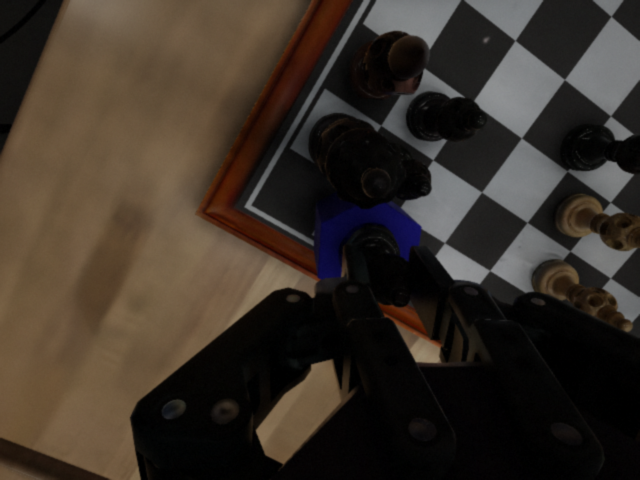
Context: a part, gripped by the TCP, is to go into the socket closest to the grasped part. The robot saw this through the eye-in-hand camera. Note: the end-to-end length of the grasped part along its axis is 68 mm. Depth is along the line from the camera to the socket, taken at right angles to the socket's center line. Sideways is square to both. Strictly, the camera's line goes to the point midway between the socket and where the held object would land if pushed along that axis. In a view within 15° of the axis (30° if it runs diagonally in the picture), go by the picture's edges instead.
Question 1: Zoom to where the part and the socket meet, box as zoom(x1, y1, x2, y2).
zoom(260, 170, 470, 380)
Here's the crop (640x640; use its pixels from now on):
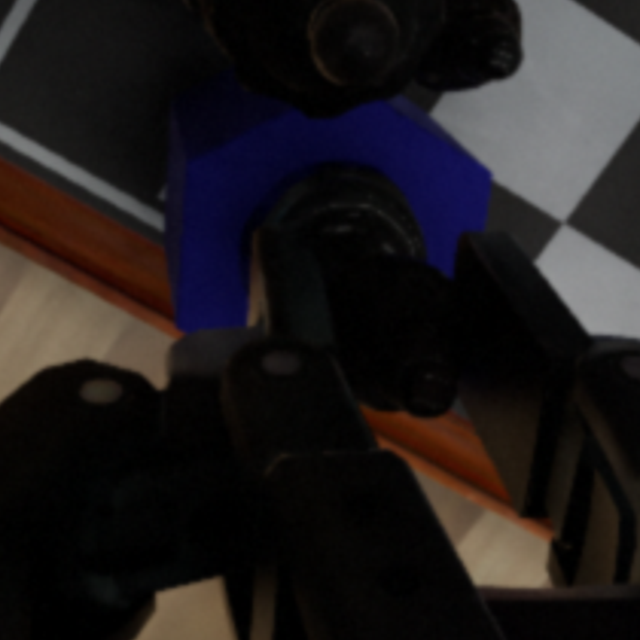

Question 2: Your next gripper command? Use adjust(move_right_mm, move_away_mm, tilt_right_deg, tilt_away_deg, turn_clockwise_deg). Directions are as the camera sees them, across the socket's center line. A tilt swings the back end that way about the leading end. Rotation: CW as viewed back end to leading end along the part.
adjust(-1.1, 0.7, -1, 7, 0)
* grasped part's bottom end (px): [341, 255]
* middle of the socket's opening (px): [332, 252]
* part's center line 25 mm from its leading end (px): [365, 293]
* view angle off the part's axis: 15.5 degrees
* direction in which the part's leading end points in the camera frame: [-0.02, -0.19, 0.98]
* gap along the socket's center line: 4.6 mm
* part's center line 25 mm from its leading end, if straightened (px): [372, 313]
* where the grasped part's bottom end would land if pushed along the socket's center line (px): [336, 246]
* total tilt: 7.5 degrees
